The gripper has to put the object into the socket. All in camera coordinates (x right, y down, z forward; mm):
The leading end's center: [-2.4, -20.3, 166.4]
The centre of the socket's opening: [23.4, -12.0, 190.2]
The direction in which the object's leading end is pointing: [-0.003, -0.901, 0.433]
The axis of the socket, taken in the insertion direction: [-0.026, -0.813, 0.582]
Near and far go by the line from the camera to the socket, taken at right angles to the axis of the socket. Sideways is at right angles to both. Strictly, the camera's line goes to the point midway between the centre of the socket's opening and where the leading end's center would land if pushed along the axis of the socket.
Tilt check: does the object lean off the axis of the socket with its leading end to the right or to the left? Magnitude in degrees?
2° right
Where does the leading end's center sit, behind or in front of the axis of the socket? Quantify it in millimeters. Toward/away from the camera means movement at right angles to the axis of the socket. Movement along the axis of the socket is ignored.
27 mm in front
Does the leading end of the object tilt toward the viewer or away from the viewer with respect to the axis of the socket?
Toward
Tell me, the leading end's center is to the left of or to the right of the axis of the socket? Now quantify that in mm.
23 mm left
